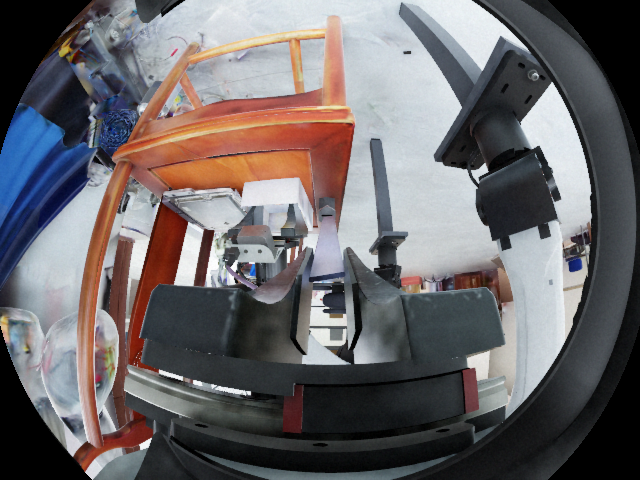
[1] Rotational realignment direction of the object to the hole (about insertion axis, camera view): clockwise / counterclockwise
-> clockwise
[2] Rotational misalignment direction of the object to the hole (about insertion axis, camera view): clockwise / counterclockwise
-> counterclockwise
